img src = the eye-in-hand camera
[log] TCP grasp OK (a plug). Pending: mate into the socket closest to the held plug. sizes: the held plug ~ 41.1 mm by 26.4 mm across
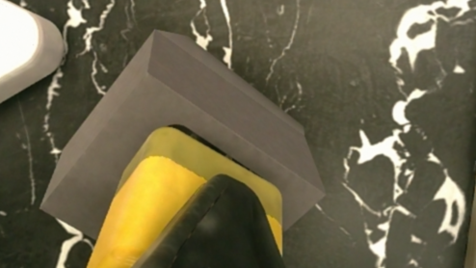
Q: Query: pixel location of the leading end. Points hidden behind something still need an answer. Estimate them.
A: (208, 148)
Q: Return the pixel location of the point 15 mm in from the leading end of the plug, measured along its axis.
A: (202, 180)
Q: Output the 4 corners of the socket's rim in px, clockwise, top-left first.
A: (172, 117), (274, 185), (221, 235), (122, 175)
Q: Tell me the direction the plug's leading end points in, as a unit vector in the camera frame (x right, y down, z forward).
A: [0.18, -0.55, 0.81]
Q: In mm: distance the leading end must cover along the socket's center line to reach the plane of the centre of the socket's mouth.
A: 4.3 mm
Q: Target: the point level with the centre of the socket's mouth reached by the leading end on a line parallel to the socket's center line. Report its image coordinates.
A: (207, 141)
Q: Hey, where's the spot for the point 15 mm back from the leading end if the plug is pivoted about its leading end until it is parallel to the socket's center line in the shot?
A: (210, 177)
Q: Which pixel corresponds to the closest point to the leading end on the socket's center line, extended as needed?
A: (198, 188)
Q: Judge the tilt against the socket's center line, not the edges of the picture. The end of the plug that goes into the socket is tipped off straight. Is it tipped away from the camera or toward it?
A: toward
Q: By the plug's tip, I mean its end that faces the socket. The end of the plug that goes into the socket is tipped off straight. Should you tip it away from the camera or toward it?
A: away
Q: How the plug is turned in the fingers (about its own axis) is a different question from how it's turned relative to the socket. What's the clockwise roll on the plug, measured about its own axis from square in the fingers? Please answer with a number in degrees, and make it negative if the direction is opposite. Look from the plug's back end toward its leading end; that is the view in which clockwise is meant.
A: -8
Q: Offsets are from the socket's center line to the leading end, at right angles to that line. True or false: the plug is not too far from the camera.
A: True
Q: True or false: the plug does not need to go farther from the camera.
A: False
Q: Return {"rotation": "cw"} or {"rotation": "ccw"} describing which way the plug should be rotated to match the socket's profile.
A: {"rotation": "cw"}
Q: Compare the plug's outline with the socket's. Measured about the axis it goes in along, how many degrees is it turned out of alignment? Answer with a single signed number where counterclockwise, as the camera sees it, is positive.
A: +6 degrees
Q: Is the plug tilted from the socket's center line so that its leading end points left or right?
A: right
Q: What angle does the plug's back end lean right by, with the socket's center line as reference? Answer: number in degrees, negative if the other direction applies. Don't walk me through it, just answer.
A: -9
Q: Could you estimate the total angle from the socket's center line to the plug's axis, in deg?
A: 10 deg
